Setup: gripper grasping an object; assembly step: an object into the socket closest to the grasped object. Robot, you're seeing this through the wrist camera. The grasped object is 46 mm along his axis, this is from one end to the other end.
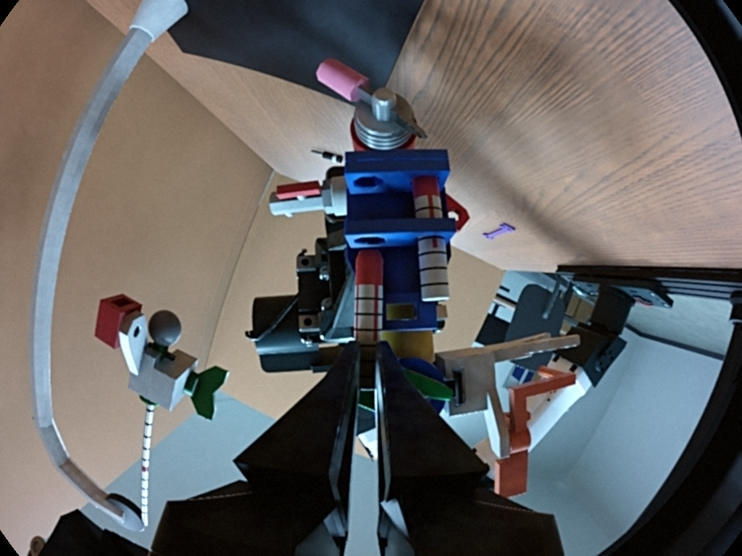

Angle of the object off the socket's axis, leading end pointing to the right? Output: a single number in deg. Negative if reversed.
4

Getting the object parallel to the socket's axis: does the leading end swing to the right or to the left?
Left

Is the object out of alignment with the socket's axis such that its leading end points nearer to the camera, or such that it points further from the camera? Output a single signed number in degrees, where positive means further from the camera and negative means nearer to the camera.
1

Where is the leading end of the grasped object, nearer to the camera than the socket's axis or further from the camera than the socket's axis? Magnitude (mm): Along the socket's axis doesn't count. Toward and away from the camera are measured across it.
Further, 3.0 mm

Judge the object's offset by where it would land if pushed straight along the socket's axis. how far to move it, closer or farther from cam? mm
closer, 3.0 mm

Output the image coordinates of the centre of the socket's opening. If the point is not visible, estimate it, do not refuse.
[370, 240]

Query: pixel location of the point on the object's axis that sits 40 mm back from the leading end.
[367, 370]

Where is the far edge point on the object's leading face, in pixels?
[369, 253]

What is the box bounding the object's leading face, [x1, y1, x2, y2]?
[358, 248, 381, 253]

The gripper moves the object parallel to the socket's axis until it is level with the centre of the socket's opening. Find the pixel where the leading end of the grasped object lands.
[369, 242]

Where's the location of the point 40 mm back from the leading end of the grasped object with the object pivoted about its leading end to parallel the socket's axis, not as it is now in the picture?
[374, 369]
